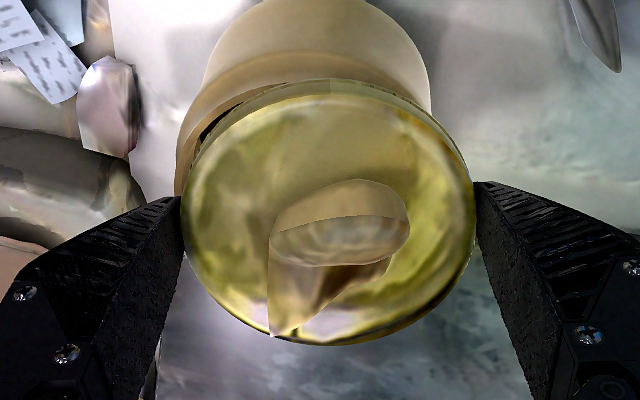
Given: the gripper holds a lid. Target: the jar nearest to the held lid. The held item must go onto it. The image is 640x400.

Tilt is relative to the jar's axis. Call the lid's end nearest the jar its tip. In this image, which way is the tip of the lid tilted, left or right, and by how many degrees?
Left, 2 degrees

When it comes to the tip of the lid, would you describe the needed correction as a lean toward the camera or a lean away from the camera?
Toward

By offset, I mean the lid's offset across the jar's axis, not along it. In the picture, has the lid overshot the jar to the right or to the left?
It has overshot to the right.

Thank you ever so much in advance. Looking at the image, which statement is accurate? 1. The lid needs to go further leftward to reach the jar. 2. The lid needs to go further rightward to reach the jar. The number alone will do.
1

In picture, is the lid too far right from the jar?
Yes
